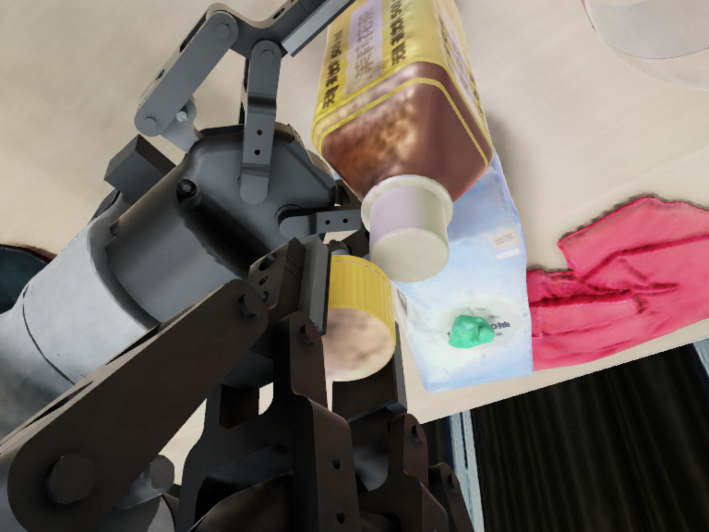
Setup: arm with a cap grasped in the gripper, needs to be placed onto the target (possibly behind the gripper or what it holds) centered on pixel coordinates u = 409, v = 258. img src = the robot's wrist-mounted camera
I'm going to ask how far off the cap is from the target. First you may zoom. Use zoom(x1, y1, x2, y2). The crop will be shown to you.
zoom(140, 70, 520, 450)
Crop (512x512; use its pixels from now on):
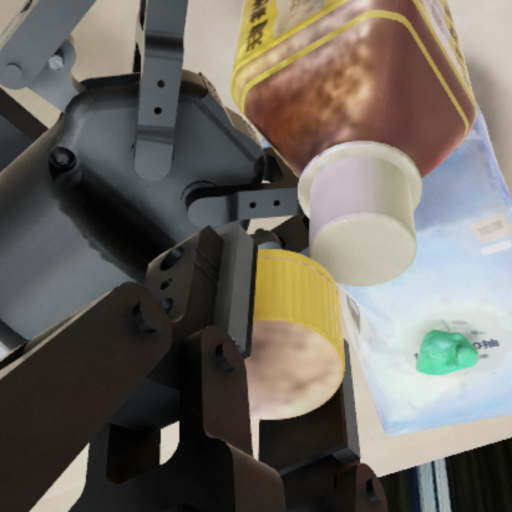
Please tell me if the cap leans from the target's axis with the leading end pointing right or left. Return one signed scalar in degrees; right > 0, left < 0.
-2
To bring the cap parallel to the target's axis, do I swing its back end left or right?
left
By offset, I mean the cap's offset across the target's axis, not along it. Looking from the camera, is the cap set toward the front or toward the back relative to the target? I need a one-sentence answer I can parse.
It is set toward the back.
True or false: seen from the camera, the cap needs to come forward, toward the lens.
True
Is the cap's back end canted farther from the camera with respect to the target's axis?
no
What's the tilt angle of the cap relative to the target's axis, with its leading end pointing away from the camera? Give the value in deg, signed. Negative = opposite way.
10
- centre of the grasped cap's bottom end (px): (271, 302)
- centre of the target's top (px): (362, 254)
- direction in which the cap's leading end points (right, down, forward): [0.00, -0.62, 0.78]
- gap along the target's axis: 10.9 mm
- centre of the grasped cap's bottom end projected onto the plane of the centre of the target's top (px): (273, 267)
